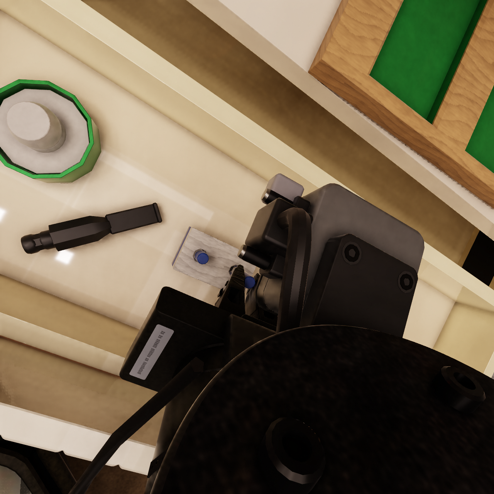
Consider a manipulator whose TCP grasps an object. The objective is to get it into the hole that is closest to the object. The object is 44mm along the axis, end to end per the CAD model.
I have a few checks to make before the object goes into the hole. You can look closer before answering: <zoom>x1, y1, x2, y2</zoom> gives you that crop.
<zoom>190, 220, 290, 320</zoom>
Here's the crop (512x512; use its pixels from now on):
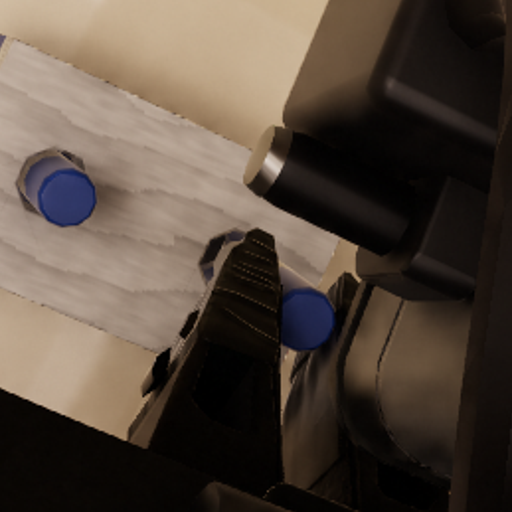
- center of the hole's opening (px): (233, 264)
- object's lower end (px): (240, 267)
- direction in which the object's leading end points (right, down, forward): [-0.23, -0.08, 0.97]
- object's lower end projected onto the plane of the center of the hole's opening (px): (235, 264)

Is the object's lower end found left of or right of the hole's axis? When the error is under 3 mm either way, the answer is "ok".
ok

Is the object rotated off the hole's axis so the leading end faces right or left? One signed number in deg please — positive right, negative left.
3

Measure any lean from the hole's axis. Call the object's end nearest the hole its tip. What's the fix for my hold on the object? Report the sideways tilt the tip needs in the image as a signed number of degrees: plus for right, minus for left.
-3°

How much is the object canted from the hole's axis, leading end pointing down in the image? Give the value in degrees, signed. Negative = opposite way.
1

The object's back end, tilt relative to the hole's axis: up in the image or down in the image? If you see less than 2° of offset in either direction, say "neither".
neither
